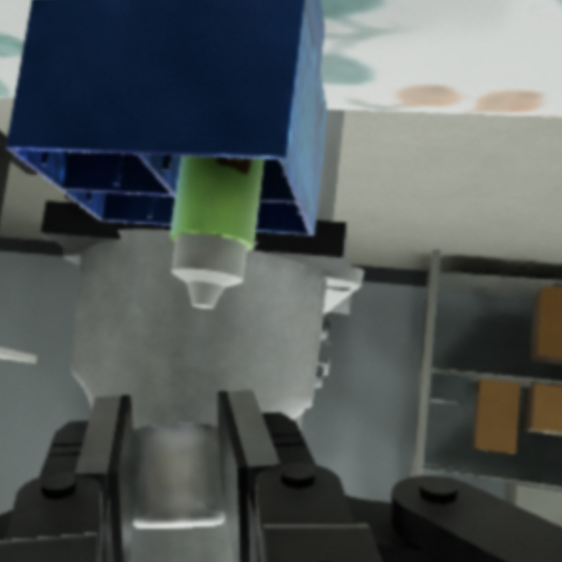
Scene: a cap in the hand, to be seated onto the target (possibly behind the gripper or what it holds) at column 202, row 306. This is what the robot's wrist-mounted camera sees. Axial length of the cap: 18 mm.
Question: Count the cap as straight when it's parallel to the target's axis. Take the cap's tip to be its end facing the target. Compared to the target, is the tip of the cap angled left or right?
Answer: Left.
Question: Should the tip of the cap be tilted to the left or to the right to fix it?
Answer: The tip should be tilted to the right.
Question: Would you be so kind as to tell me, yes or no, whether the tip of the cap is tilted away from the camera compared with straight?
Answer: Yes
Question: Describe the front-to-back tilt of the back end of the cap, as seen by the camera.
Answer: Leaning toward the camera
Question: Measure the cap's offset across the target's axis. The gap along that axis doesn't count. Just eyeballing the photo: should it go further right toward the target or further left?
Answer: It should go further right.
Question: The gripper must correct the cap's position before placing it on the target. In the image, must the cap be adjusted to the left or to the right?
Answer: To the right
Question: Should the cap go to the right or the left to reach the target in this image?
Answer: The right
